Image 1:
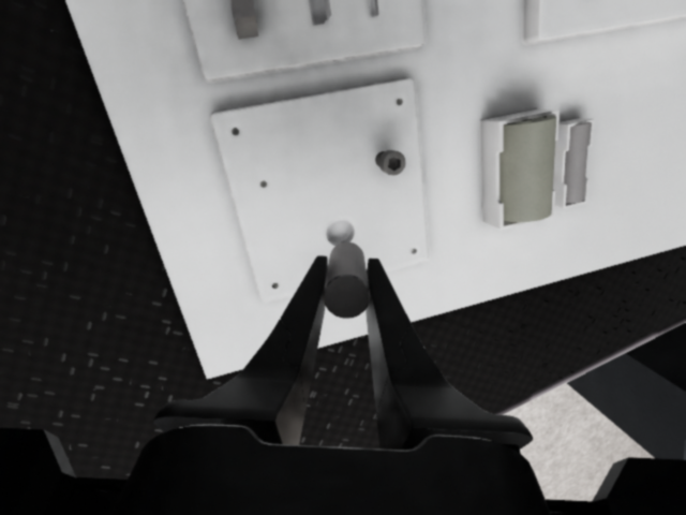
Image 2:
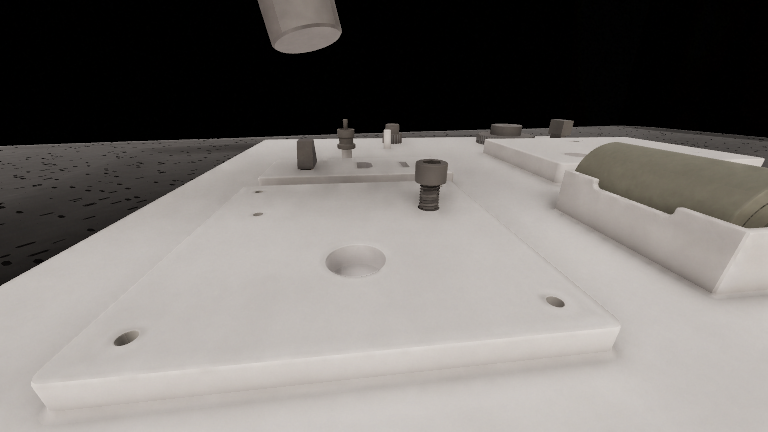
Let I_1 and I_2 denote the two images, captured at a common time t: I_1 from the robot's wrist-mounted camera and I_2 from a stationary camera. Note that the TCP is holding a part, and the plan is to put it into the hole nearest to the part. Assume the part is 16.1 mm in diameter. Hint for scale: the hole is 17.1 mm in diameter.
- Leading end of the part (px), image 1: (347, 258)
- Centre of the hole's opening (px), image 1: (340, 232)
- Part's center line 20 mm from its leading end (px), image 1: (346, 271)
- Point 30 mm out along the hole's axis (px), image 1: (353, 248)
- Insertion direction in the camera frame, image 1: [-0.23, -0.34, 0.91]
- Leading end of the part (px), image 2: (308, 41)
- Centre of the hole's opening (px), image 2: (355, 258)
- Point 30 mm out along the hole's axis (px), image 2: (351, 154)
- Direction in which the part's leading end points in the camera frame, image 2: [0.23, 0.93, 0.29]
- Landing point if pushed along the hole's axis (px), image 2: (326, 249)
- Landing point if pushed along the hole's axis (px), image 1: (324, 226)

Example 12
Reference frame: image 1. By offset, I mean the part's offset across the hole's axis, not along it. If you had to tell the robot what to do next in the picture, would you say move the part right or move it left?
I'd say move it right.

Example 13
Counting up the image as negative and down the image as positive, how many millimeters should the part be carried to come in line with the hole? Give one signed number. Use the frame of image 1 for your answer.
+5 mm

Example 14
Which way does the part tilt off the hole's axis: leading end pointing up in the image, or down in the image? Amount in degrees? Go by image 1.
5° down

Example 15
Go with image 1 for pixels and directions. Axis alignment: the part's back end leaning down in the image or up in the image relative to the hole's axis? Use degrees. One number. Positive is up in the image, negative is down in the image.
5

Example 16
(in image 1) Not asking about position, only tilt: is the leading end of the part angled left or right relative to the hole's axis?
Right

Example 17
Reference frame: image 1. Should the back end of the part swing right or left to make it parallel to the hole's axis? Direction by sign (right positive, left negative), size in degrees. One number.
14

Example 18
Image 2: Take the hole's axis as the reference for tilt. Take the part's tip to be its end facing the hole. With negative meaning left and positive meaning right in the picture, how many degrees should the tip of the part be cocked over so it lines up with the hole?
-13°

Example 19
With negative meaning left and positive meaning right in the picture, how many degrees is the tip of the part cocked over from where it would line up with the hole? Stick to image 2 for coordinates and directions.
13°

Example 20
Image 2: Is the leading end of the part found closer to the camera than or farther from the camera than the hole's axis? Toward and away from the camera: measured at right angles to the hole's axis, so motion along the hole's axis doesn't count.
Farther
